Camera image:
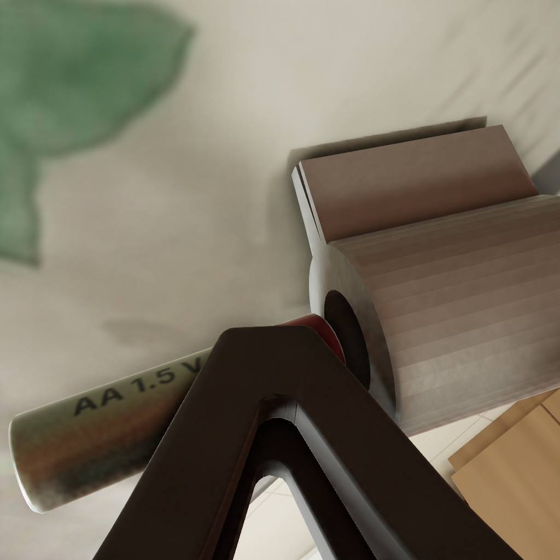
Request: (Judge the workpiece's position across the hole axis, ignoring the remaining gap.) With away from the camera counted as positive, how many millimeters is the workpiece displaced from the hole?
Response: 5.6 mm
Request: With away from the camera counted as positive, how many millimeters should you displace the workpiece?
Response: -5.6 mm
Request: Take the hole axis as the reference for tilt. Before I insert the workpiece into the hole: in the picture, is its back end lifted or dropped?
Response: Dropped
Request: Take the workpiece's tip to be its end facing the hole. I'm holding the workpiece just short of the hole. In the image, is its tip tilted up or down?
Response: Up
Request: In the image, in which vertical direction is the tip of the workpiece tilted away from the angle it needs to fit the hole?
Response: Up
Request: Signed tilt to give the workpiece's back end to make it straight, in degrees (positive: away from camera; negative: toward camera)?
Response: +6°
